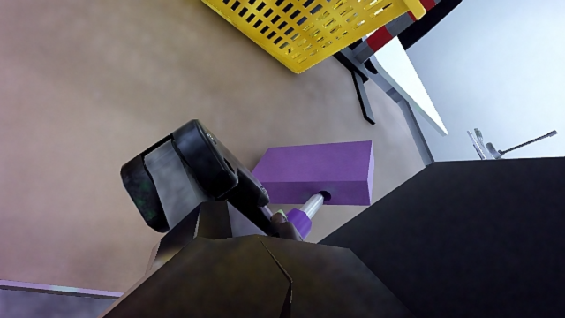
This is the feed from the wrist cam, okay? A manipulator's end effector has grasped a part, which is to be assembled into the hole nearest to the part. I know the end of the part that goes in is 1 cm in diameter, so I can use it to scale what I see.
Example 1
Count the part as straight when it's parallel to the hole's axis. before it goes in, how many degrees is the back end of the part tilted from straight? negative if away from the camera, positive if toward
+8°
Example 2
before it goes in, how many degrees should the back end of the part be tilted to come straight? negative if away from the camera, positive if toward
-8°
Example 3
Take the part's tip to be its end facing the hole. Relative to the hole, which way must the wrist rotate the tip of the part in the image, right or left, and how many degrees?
Left, 14 degrees
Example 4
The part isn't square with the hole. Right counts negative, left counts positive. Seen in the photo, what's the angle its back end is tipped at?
14°
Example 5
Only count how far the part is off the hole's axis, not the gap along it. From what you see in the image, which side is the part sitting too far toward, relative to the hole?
The left
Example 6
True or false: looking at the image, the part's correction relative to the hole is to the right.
True
